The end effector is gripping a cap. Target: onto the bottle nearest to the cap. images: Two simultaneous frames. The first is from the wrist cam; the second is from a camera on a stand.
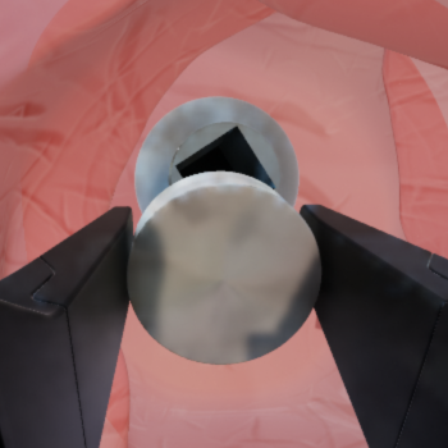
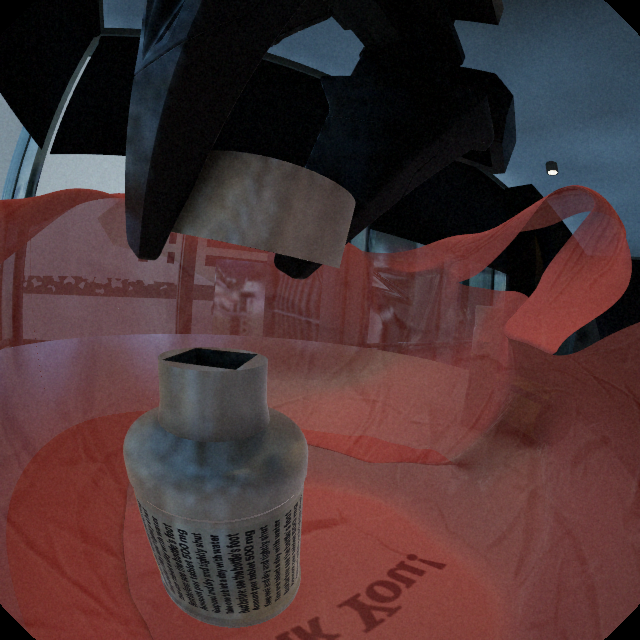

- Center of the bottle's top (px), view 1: (225, 176)
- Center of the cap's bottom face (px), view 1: (217, 256)
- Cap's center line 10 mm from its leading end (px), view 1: (221, 272)
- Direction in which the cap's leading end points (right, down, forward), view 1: [0.00, -0.28, 0.96]
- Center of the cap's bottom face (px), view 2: (249, 247)
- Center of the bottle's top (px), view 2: (212, 356)
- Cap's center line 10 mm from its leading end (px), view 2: (260, 202)
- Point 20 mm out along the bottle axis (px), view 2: (215, 284)
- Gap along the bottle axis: 27.9 mm
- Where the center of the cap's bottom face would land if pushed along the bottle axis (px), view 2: (242, 375)
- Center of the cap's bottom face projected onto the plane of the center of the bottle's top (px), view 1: (208, 244)
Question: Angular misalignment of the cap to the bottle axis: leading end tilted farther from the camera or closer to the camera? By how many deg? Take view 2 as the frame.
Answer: Farther, 10°
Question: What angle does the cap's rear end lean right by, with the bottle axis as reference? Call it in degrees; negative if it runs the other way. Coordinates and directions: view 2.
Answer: 8
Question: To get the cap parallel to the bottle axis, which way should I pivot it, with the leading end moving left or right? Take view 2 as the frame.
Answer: Right
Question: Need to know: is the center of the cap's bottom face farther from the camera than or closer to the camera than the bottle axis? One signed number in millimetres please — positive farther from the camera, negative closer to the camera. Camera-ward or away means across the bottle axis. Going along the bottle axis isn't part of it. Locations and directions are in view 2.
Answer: -18.5
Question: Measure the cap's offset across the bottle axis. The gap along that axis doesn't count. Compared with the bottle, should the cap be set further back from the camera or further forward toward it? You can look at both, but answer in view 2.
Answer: Further back
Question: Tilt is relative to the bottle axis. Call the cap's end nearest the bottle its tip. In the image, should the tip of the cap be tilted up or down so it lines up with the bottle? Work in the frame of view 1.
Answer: down
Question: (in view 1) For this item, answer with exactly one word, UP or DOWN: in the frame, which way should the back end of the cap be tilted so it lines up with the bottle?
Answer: UP
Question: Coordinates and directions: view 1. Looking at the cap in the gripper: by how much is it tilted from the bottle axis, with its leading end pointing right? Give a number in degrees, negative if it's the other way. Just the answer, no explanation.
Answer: -1
